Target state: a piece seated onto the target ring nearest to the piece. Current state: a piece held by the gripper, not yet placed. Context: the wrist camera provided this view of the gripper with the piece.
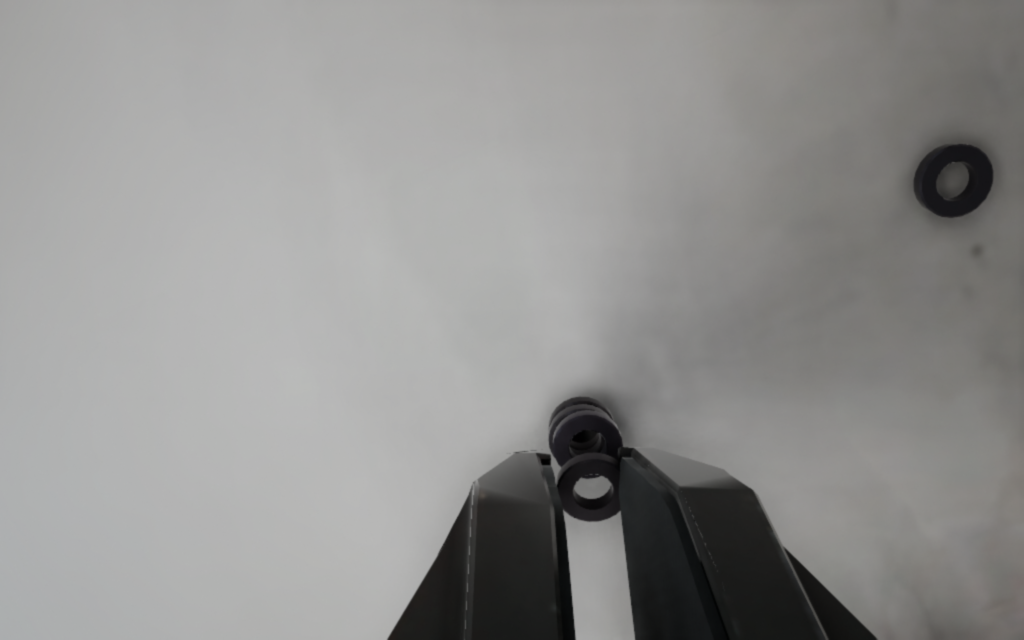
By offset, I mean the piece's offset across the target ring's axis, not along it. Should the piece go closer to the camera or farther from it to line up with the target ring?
Closer

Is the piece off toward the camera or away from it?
away

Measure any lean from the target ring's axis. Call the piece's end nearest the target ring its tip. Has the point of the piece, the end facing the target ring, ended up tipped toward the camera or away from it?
Toward the camera
